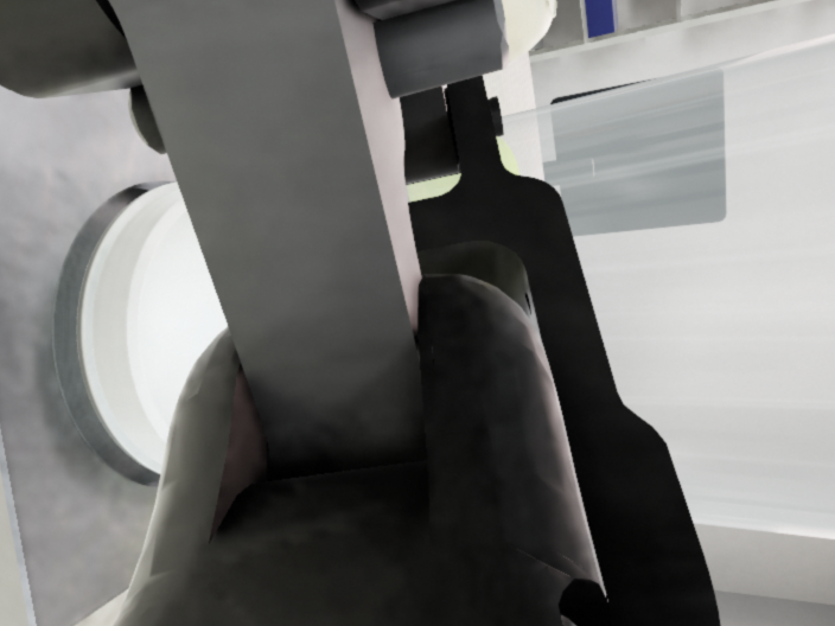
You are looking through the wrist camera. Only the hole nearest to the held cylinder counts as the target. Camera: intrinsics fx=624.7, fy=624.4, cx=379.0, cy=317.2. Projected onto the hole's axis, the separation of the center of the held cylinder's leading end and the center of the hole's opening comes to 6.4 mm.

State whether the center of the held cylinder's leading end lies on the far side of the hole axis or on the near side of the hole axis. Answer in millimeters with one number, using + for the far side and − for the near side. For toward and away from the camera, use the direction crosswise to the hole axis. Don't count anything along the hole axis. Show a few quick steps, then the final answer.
Leading end at (208, 329), hole at (187, 333)
Gap along the axis ≈ 6.4 mm
Pushed straight in, it lands at (189, 330)
Its miss has a component of 1.6 px to the far side
Scale that way ≈ 2.63 px/mm
Offset = 1.6 / 2.63 = 0.6 mm
=> 0.6
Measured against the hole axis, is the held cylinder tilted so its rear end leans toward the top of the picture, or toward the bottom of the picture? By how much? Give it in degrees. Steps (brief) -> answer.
Leading end at (208, 329)
50 mm back along its center line: (371, 325)
If it were straight, that would be at (377, 321)
The difference has a component of 4.0 px toward the bottom of the picture
At about 4.38 px/mm, that's 4.0 / 4.38 = 0.9 mm
Its rear end leans asin(0.9 / 50) = 1° that way, so its leading end points toward the top of the picture
=> down, 1 degree
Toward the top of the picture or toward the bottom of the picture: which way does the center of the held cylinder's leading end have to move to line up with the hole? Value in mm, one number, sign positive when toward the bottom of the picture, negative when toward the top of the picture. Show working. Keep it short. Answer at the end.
Leading end at (208, 329), hole at (187, 333)
Gap along the axis ≈ 6.4 mm
Pushed straight in, it lands at (189, 330)
Its miss has a component of 2.2 px toward the top of the picture
Scale that way ≈ 3.71 px/mm
Offset = 2.2 / 3.71 = 0.6 mm
=> 0.6
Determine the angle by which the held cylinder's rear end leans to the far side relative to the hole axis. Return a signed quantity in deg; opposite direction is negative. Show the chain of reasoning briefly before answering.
Leading end at (208, 329)
50 mm back along its center line: (371, 325)
If it were straight, that would be at (377, 321)
The difference has a component of 6.1 px to the near side
At about 1.92 px/mm, that's 6.1 / 1.92 = 3.2 mm
Its rear end leans asin(3.2 / 50) = 4° that way, so its leading end points to the far side
=> -4
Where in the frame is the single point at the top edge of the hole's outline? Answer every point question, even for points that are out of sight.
(180, 183)
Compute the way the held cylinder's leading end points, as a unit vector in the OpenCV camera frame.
[-0.87, 0.03, 0.49]
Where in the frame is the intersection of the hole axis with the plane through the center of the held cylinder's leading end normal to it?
(206, 332)
